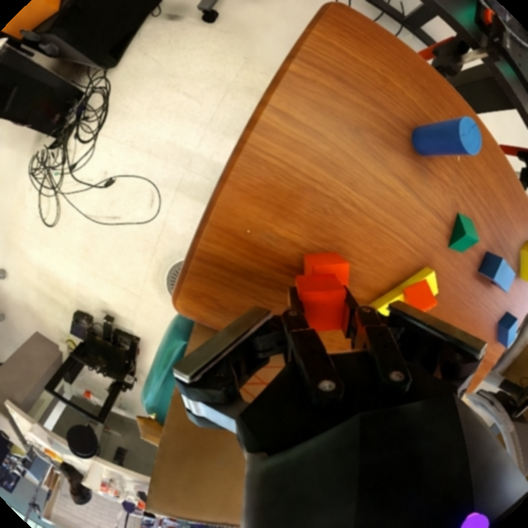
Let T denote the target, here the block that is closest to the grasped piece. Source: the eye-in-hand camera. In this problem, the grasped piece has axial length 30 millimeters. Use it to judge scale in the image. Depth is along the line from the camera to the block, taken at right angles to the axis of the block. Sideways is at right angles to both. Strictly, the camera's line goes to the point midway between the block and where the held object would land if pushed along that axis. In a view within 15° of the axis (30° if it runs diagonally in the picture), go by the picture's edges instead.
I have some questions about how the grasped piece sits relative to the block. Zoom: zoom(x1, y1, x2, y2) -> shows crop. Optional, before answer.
zoom(240, 230, 370, 360)
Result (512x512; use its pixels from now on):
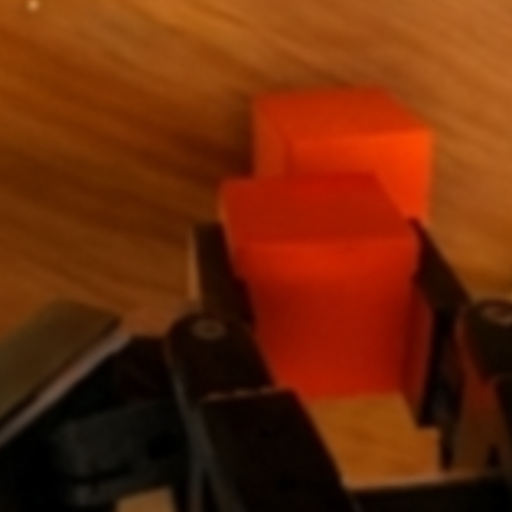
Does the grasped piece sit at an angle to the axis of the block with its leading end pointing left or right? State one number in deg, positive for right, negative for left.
4
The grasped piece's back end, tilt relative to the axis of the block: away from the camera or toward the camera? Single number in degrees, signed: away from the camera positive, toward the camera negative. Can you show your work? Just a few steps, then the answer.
Leading end at (297, 246)
30 mm back along its center line: (325, 324)
If it were straight, that would be at (345, 328)
The difference has a component of 13.6 px toward the camera
At about 5.05 px/mm, that's 13.6 / 5.05 = 2.7 mm
Its back end leans asin(2.7 / 30) = 5° that way, so its leading end points away from the camera
Answer: -5
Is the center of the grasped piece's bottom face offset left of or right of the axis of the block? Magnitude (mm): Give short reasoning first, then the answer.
Leading end at (297, 246), block at (360, 209)
Gap along the axis ≈ 3.0 mm
Pushed straight on, it lands at (293, 239)
Its miss has a component of 72.7 px left
Scale that way ≈ 5.27 px/mm
Offset = 72.7 / 5.27 = 13.8 mm
Answer: Left, 13.8 mm
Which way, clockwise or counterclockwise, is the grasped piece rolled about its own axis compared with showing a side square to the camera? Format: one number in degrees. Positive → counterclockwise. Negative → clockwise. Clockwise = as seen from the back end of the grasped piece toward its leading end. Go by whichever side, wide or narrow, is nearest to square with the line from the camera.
-19
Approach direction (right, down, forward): [-0.07, -0.33, 0.94]
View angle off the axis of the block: 31°
